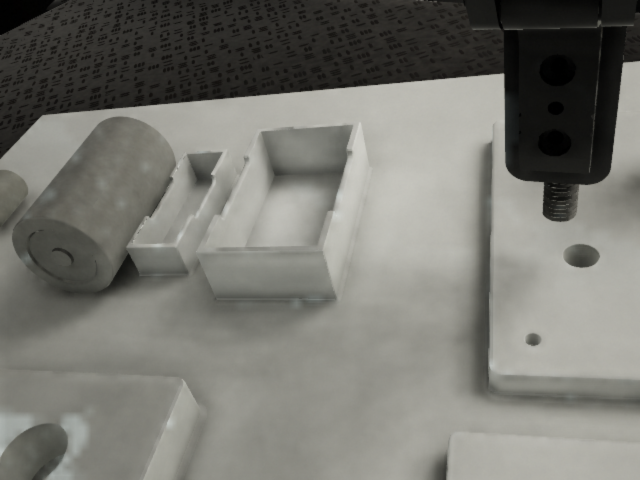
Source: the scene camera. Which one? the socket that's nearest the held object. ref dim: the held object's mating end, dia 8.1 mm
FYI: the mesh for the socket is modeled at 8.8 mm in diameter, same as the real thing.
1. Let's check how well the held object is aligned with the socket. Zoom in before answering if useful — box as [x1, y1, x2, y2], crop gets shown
[510, 190, 640, 320]
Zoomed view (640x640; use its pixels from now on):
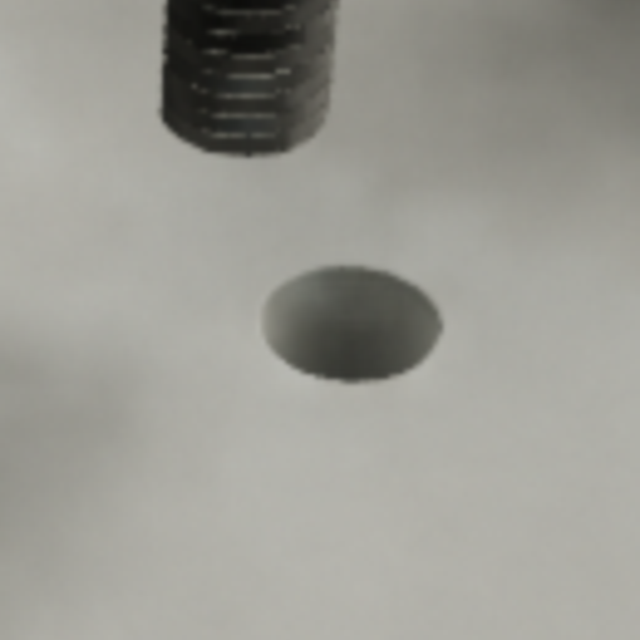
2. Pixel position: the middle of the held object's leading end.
(244, 115)
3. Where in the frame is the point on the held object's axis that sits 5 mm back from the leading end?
(248, 37)
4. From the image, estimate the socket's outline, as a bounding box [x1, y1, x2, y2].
[261, 266, 438, 379]
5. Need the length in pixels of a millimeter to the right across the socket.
20.0
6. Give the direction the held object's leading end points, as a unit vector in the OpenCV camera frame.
[0.18, 0.76, 0.63]
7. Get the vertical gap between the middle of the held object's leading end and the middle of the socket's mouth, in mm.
14.2 mm
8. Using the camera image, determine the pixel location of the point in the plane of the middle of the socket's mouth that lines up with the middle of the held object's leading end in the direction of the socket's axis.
(236, 315)
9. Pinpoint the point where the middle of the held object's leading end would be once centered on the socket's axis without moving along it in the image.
(363, 119)
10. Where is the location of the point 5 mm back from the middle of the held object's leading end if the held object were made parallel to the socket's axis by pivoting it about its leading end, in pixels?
(246, 39)
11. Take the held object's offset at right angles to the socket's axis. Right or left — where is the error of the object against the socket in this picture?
Left
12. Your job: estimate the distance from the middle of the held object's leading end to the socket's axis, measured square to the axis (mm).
5.7 mm
